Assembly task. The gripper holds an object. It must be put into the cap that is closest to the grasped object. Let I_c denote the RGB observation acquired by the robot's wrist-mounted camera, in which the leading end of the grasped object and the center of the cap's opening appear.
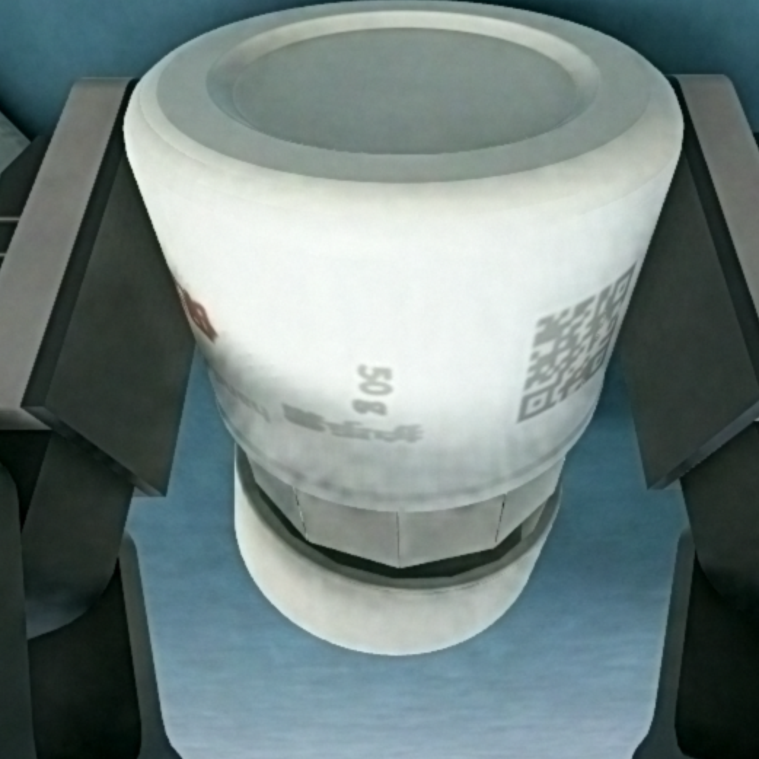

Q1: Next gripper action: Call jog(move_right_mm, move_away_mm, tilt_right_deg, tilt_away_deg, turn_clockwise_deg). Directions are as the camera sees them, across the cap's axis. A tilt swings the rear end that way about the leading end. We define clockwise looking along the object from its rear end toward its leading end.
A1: jog(0.0, 2.0, 8, 5, 0)
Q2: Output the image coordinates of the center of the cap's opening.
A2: (404, 440)
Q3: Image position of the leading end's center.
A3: (408, 420)
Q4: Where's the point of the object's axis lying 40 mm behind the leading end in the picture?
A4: (405, 164)
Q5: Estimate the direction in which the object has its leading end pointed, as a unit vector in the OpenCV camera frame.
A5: [0.00, 0.68, 0.73]
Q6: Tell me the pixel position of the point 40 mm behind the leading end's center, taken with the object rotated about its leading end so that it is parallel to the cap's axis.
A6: (464, 156)
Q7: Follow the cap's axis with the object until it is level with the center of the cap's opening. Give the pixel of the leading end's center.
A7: (402, 449)
